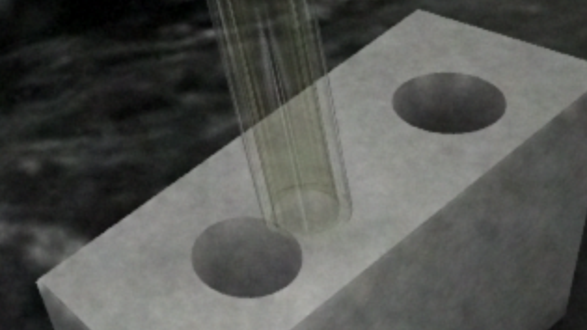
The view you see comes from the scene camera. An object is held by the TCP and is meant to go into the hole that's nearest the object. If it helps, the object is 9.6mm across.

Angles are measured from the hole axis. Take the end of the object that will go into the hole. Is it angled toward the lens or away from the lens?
Toward the lens

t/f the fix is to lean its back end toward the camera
true

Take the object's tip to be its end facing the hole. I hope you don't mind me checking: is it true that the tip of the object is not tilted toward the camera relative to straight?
No

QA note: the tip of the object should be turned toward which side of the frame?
Left

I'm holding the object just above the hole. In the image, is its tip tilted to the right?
Yes

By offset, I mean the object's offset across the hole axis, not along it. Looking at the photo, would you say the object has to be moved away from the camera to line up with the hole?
No

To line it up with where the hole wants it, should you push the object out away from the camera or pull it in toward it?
Pull in

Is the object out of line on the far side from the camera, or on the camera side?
On the far side from the camera, 3.3 mm.

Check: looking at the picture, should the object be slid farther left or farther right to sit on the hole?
Farther left

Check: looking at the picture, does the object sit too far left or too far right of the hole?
Too far right
